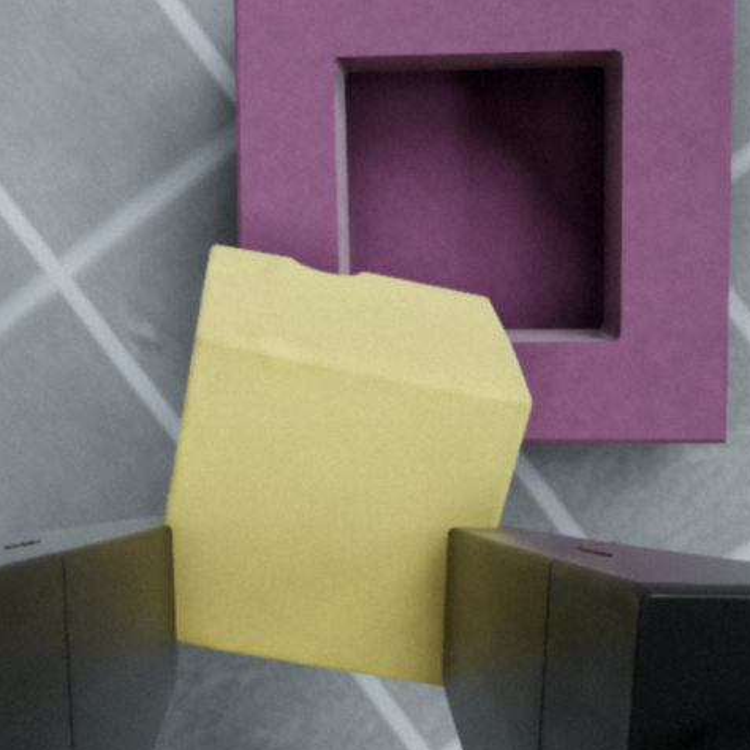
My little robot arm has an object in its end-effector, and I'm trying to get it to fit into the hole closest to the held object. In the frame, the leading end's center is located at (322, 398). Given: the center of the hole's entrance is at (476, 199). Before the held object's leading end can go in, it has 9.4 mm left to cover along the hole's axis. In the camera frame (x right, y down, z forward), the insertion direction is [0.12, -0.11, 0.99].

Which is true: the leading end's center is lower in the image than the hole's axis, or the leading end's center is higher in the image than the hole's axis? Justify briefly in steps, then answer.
Leading end at (322, 398), hole at (476, 199)
Gap along the axis ≈ 9.4 mm
Pushed straight in, it lands at (328, 389)
Its miss has a component of 191.1 px down in the image
Scale that way ≈ 7.7 px/mm
Offset = 191.1 / 7.7 = 24.8 mm
Answer: Lower

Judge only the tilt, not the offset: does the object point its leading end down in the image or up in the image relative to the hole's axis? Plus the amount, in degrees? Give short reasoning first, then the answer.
Leading end at (322, 398)
30 mm back along its center line: (331, 507)
If it were straight, that would be at (298, 433)
The difference has a component of 75.4 px down in the image
At about 9.36 px/mm, that's 75.4 / 9.36 = 8.1 mm
Its rear end leans asin(8.1 / 30) = 16° that way, so its leading end points up in the image
Answer: Up, 16°

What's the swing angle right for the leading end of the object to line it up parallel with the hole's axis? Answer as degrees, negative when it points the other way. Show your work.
Leading end at (322, 398)
30 mm back along its center line: (331, 507)
If it were straight, that would be at (298, 433)
The difference has a component of 32.2 px right
At about 9.45 px/mm, that's 32.2 / 9.45 = 3.4 mm
Its rear end leans asin(3.4 / 30) = 7° that way, so its leading end points left
Answer: 7

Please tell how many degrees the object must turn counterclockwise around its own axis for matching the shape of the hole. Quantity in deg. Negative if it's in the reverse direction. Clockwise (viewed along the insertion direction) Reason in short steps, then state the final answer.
Across its leading end, its midline runs from (186, 373) to (456, 422)
Matched to the hole, that would run from (184, 402) to (460, 394)
So it's rolled about 13° clockwise
Answer: 13

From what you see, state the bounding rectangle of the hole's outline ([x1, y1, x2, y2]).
[333, 48, 623, 343]

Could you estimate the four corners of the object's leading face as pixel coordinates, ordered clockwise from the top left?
(212, 241), (491, 294), (423, 542), (163, 496)

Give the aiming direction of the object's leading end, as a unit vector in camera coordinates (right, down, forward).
[0.01, -0.37, 0.93]

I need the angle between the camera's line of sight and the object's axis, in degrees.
23°

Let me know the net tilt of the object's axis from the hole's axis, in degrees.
17°
